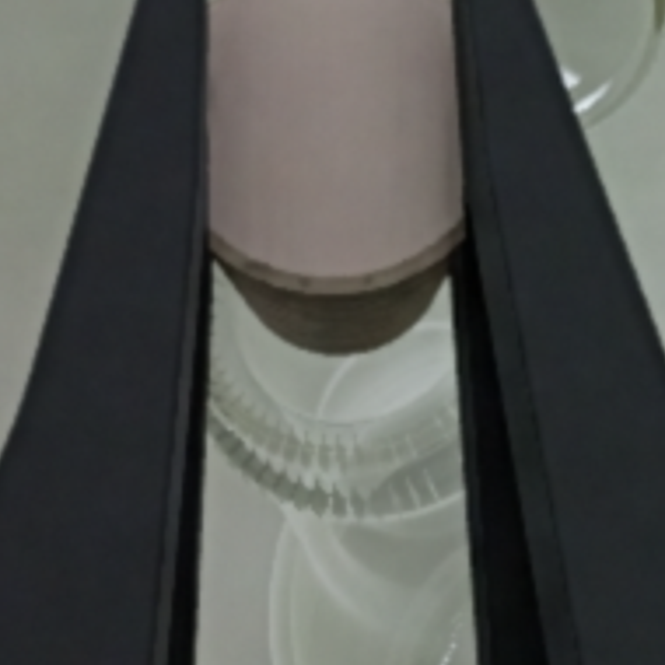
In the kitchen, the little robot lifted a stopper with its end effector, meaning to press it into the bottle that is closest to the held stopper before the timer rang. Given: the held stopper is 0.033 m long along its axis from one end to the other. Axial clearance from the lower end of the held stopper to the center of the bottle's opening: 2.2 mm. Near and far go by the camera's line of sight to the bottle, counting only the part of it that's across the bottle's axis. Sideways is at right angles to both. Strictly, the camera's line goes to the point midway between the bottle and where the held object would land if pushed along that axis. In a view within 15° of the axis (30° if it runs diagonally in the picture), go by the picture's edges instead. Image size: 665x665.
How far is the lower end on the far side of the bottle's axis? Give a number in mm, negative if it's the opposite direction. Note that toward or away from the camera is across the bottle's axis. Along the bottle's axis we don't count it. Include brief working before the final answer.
Lower end at (340, 252), bottle at (345, 284)
Gap along the axis ≈ 2.2 mm
Pushed straight in, it lands at (344, 261)
Its miss has a component of 20.2 px farther from the camera
Scale that way ≈ 11.85 px/mm
Offset = 20.2 / 11.85 = 1.7 mm
Final answer: 1.7
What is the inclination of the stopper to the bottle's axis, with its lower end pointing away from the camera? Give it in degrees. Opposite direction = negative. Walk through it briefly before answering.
Lower end at (340, 252)
30 mm back along its center line: (333, 130)
If it were straight, that would be at (259, 100)
The difference has a component of 58.3 px closer to the camera
At about 13.81 px/mm, that's 58.3 / 13.81 = 4.2 mm
Its rear end leans asin(4.2 / 30) = 8° that way, so its lower end points farther from the camera
Final answer: 8
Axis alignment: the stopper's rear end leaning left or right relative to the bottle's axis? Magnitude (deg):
right, 6 degrees
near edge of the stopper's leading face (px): (389, 347)
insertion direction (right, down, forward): [0.17, 0.48, 0.86]
